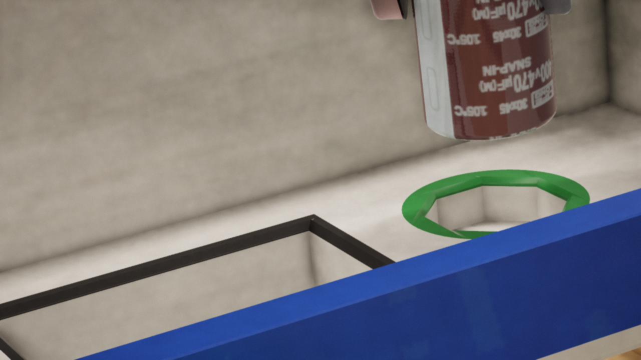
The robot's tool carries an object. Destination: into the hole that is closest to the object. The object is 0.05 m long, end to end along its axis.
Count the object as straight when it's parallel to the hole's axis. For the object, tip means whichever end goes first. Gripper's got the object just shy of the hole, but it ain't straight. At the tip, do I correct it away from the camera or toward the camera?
Toward
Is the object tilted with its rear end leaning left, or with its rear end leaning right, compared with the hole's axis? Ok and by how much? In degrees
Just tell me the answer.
2° left
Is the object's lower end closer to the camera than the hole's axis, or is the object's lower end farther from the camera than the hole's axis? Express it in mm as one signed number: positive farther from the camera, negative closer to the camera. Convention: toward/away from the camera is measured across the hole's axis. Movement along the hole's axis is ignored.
-4.0
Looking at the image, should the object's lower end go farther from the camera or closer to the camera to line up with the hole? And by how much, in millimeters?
4.0 mm farther
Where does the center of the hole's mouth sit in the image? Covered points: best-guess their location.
x=495, y=203
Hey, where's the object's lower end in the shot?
x=491, y=117
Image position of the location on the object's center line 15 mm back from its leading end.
x=485, y=56
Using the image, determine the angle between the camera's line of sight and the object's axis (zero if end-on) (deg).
69
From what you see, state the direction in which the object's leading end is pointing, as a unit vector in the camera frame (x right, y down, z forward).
[0.12, 0.92, 0.38]
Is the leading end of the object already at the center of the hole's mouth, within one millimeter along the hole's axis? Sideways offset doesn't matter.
No
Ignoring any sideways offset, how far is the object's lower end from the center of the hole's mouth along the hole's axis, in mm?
22.6 mm
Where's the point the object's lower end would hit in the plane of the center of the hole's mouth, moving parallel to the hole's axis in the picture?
x=497, y=209
